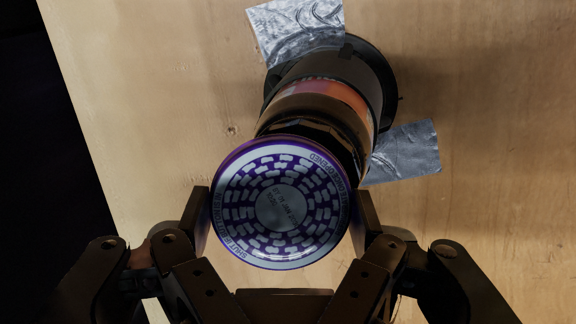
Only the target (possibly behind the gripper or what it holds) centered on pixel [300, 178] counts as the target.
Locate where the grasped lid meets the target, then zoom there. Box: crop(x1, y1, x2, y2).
crop(190, 40, 450, 300)
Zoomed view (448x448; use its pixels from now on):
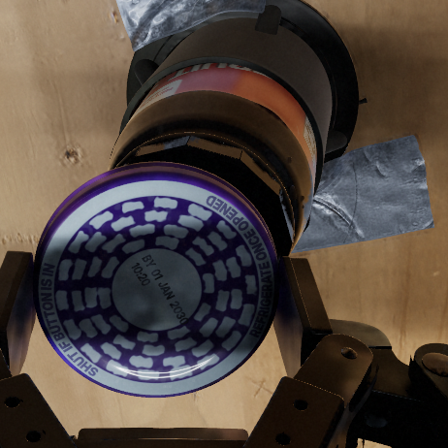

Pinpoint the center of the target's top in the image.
[190, 238]

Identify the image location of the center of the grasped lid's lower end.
[156, 278]

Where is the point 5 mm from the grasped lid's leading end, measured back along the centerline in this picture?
[156, 286]

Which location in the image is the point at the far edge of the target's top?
[161, 314]

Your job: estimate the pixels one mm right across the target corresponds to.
3.3

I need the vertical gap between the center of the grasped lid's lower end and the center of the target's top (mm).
23.9

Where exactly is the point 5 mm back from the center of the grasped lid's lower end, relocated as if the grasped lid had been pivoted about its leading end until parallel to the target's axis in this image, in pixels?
[152, 288]

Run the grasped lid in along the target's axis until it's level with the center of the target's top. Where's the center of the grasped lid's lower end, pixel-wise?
[172, 237]

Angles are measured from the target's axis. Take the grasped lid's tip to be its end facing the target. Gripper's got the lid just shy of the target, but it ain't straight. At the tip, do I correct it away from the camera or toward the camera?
Toward

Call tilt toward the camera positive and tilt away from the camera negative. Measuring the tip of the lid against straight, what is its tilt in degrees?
-11°

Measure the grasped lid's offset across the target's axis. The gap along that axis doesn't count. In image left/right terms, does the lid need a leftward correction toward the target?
No

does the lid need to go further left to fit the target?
no

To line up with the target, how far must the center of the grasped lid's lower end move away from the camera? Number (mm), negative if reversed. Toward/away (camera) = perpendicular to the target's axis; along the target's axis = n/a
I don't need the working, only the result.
-1.8

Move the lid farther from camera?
No

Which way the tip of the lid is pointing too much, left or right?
It points too much to the left.

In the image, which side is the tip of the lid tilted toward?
Left
